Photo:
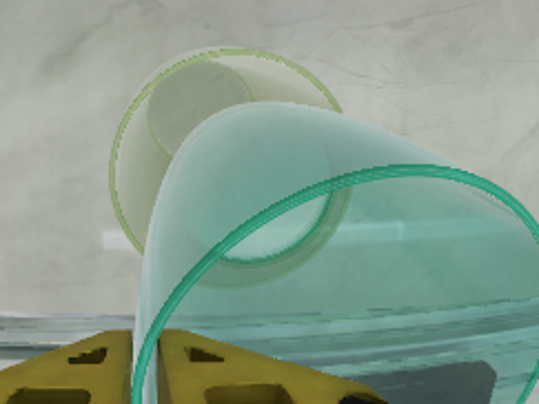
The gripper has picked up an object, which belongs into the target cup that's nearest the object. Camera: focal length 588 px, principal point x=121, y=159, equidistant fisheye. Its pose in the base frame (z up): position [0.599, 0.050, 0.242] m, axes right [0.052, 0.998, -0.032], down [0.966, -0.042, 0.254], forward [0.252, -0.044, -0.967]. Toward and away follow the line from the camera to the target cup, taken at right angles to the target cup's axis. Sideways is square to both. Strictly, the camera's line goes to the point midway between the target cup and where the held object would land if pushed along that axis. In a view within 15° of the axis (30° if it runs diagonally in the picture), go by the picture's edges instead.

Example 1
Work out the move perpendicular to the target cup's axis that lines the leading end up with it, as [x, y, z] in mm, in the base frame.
[-1.7, -4.6, 0.0]
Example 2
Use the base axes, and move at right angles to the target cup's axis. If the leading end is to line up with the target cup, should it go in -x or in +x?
-x
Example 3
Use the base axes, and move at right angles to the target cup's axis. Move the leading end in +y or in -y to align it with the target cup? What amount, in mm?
-y, 4.6 mm
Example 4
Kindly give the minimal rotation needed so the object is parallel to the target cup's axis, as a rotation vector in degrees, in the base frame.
[1, -3, 0]
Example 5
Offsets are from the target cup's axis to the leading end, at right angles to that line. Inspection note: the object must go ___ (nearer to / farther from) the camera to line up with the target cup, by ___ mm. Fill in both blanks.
Nearer to, 3.8 mm
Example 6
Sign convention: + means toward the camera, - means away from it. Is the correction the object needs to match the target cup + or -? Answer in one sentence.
The correction is +.
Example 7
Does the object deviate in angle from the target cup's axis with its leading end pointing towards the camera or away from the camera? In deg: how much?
Towards, 3 degrees
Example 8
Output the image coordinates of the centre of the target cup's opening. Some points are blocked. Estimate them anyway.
x=236, y=177
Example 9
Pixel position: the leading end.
x=252, y=184
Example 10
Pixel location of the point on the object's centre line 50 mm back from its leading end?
x=294, y=257
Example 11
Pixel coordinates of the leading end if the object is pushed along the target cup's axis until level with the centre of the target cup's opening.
x=250, y=181
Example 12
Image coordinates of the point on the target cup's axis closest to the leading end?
x=237, y=179
